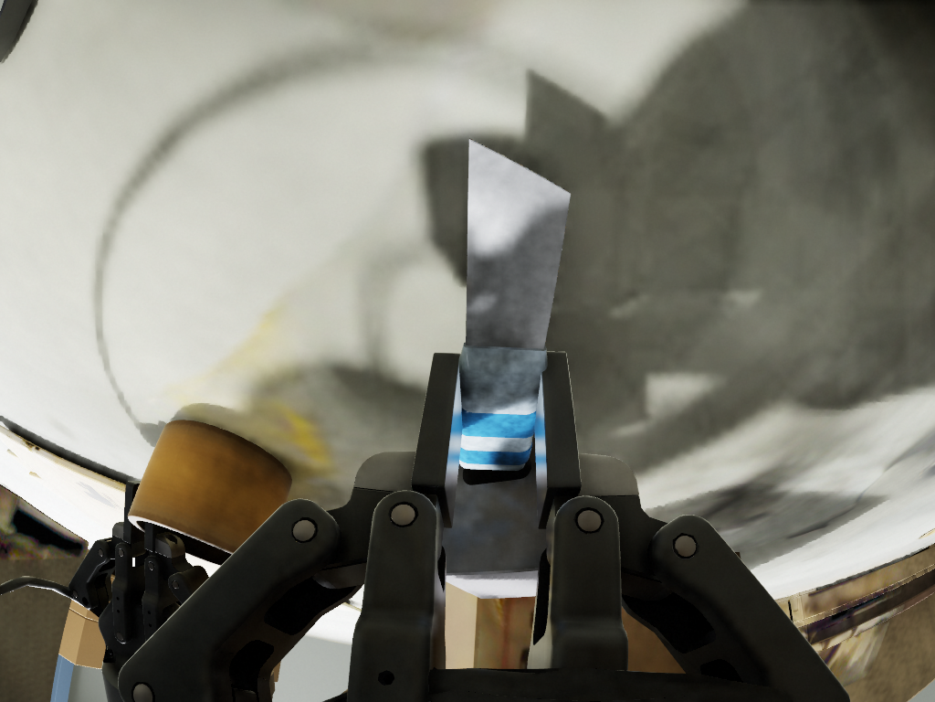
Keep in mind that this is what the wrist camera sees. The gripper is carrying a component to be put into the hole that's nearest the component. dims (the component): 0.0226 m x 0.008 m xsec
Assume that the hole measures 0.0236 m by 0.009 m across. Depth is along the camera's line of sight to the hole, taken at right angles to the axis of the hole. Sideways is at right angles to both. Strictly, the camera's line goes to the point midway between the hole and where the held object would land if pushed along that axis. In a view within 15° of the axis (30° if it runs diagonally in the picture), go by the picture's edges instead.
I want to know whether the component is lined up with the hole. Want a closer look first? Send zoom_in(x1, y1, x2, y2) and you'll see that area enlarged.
zoom_in(300, 230, 670, 600)
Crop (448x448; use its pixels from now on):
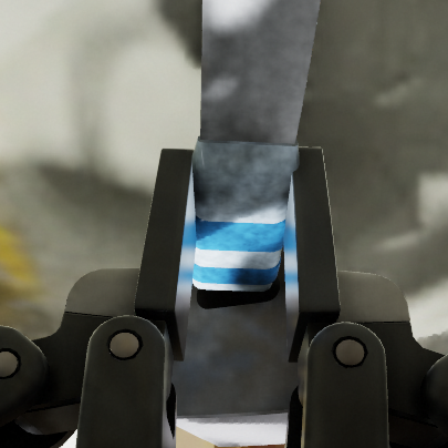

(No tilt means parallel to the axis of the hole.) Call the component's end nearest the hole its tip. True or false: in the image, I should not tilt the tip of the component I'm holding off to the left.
True

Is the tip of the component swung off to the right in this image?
No.

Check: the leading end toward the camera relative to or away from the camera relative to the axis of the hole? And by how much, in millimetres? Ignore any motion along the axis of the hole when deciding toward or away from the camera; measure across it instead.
0 mm

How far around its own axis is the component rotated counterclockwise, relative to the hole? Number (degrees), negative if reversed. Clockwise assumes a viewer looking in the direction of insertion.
0

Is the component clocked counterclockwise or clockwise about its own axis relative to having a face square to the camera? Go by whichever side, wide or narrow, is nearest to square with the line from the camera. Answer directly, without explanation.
Counterclockwise
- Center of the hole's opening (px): (237, 290)
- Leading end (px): (231, 283)
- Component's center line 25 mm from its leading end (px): (238, 229)
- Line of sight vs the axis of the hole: 31 degrees
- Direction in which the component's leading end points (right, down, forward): [-0.01, 0.71, 0.71]
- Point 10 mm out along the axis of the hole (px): (225, 274)
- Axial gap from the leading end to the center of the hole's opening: 4 mm
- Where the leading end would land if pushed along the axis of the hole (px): (236, 289)
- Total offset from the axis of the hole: 0 mm
